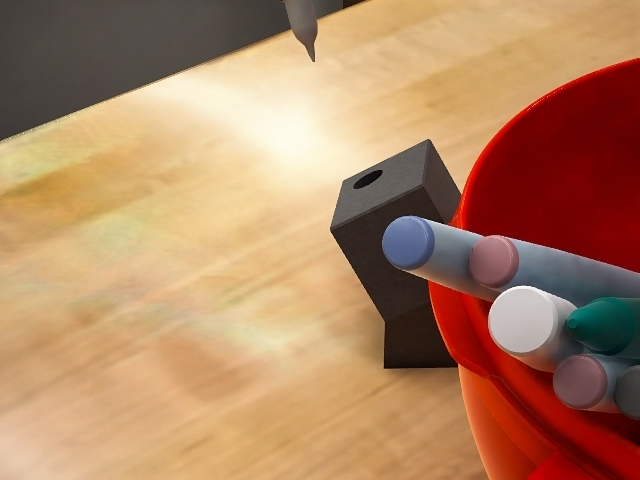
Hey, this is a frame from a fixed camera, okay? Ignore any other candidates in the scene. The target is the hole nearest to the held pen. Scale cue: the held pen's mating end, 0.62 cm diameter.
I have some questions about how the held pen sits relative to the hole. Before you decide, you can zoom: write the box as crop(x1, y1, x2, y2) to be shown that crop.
crop(190, 0, 460, 270)
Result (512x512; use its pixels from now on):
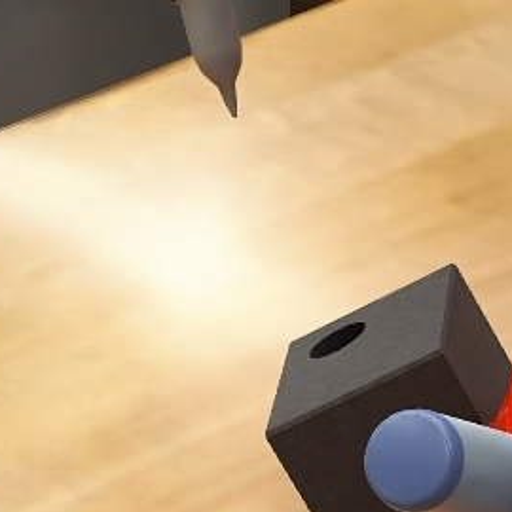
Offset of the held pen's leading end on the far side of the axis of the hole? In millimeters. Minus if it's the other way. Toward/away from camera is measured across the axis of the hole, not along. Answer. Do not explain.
-5
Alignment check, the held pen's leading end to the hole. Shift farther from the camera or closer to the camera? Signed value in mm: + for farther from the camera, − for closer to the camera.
5
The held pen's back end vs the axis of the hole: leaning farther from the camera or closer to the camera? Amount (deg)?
farther, 17°
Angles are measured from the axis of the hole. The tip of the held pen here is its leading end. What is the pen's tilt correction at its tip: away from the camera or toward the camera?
The tip needs 17° away from the camera.
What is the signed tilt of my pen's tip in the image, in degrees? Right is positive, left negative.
-15°
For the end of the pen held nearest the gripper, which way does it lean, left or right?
right
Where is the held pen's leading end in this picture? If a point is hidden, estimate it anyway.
(235, 117)
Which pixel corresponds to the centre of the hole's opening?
(337, 340)
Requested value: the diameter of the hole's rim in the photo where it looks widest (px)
64 px
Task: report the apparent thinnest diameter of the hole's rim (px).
19 px
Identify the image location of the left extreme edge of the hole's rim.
(309, 356)
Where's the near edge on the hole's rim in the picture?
(341, 348)
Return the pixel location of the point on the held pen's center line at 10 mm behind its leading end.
(213, 36)
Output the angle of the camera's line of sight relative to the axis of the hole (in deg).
73°
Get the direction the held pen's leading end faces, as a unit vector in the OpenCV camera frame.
[0.26, 0.97, 0.02]
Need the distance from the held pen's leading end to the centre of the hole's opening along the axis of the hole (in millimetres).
32 mm
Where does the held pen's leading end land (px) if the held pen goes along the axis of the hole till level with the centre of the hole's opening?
(363, 337)
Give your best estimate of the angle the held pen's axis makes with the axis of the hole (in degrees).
23°
